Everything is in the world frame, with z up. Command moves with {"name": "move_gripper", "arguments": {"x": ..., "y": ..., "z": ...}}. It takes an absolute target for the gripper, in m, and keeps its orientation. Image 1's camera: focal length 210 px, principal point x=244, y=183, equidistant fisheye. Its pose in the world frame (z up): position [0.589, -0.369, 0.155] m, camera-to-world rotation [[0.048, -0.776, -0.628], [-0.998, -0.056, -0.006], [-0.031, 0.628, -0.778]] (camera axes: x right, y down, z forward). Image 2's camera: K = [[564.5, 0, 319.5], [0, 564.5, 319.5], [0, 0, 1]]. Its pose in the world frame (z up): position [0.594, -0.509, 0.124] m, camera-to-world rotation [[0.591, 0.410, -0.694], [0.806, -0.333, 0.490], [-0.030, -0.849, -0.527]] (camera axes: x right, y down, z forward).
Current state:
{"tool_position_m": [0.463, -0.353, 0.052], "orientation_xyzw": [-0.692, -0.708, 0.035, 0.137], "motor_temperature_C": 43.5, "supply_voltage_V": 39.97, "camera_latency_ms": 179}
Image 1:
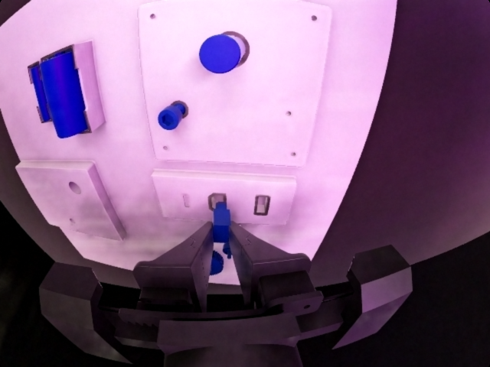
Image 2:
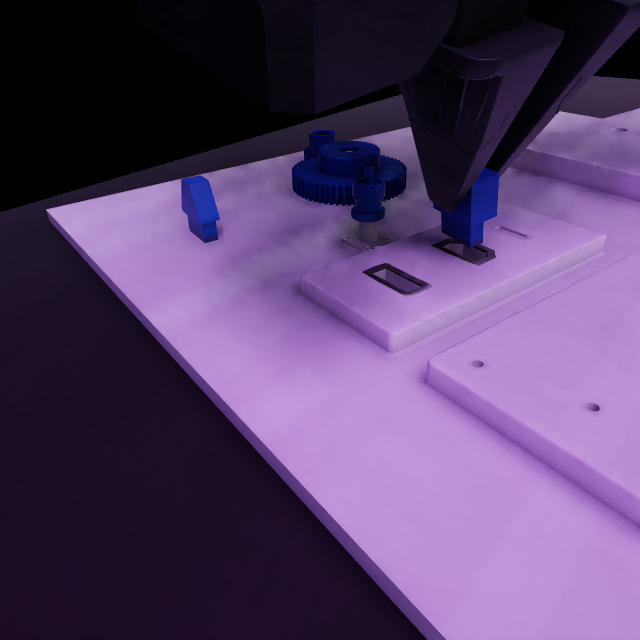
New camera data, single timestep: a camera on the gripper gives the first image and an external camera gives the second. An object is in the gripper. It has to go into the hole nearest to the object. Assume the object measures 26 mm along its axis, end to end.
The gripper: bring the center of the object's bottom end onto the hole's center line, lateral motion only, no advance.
{"name": "move_gripper", "arguments": {"x": 0.463, "y": -0.350, "z": 0.052}}

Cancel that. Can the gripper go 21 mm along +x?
{"name": "move_gripper", "arguments": {"x": 0.484, "y": -0.353, "z": 0.052}}
